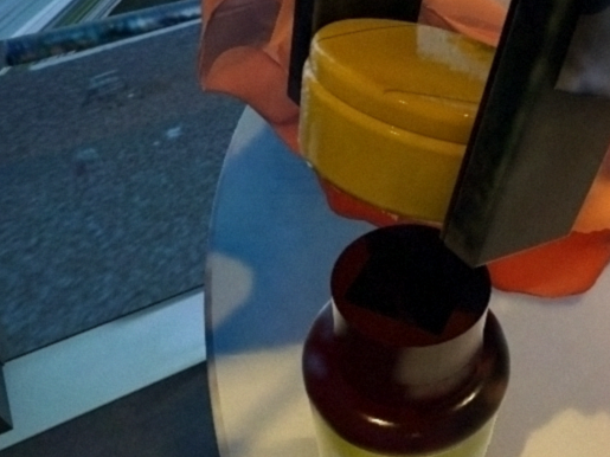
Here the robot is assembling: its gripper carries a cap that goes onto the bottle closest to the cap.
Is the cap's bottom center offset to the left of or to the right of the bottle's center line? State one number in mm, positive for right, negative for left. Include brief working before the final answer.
Bottom at (420, 157), bottle at (411, 279)
Gap along the axis ≈ 30.7 mm
Pushed straight on, it lands at (413, 277)
Its miss has a component of 1.2 px right
Scale that way ≈ 4.89 px/mm
Offset = 1.2 / 4.89 = 0.2 mm
So: 0.2
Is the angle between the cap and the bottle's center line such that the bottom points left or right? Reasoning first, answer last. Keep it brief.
Bottom at (420, 157)
10 mm back along its center line: (435, 100)
If it were straight, that would be at (423, 104)
The difference has a component of 11.7 px right
At about 6.47 px/mm, that's 11.7 / 6.47 = 1.8 mm
Its top leans asin(1.8 / 10) = 10° that way, so its bottom points left
So: Left
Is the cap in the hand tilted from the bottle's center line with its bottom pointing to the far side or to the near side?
Near side
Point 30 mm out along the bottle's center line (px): (418, 162)
